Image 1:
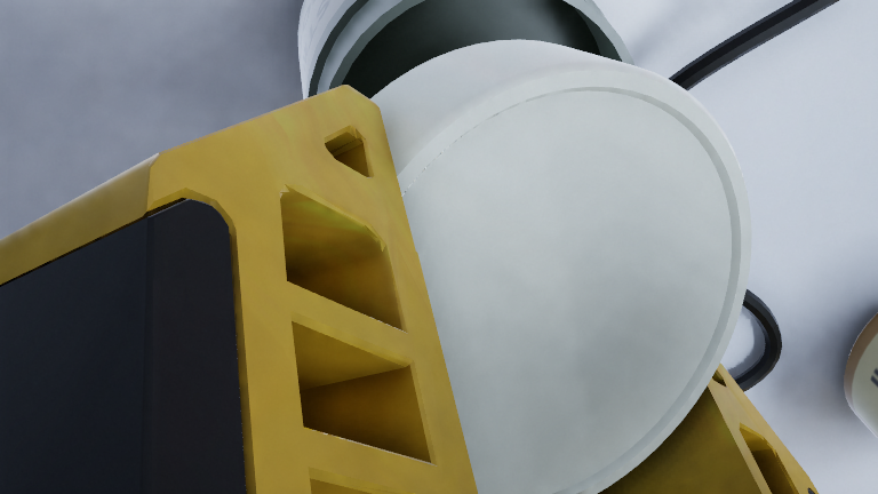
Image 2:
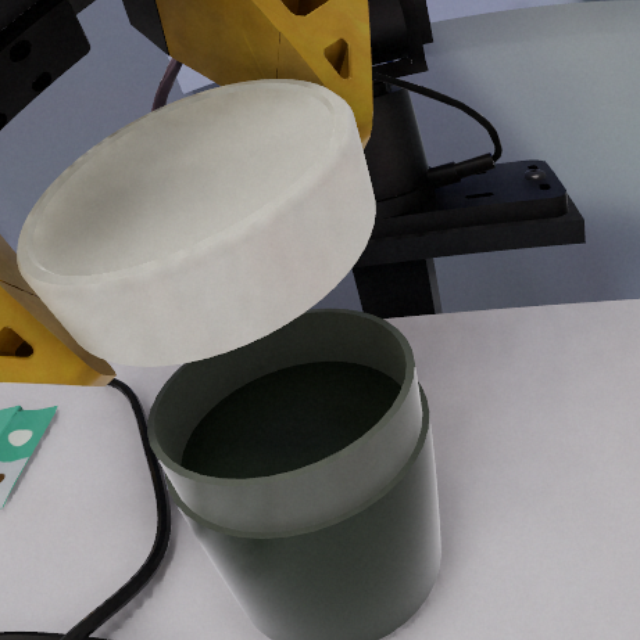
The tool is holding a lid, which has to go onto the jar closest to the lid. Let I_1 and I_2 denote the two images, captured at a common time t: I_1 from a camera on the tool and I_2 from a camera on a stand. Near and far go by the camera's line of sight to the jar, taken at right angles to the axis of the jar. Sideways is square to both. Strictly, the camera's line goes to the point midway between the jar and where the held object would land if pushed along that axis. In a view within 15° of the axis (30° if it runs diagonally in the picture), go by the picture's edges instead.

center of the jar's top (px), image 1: [485, 143]
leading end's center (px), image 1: [494, 266]
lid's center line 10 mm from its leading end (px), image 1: [537, 298]
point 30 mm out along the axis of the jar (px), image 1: [540, 239]
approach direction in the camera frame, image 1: [-0.17, -0.47, 0.86]
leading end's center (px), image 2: [208, 234]
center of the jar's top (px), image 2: [275, 381]
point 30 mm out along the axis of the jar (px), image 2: [214, 221]
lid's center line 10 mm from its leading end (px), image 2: [183, 185]
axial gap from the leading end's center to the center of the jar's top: 26.6 mm
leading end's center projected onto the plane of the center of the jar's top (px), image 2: [259, 365]
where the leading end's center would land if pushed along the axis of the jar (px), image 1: [454, 177]
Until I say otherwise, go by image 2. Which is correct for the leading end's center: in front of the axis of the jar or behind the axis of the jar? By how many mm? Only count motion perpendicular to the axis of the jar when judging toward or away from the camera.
behind, 6.6 mm
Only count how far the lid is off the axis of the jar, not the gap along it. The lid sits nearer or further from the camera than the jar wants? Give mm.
Further, 6.6 mm.
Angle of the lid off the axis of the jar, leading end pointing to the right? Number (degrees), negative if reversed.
4
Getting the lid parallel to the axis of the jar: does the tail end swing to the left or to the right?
right
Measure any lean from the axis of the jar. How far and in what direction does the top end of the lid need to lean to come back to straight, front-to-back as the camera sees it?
16° away from the camera
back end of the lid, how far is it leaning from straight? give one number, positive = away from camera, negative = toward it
-16°
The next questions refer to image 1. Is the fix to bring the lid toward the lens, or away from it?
Toward the lens, 2.5 mm.
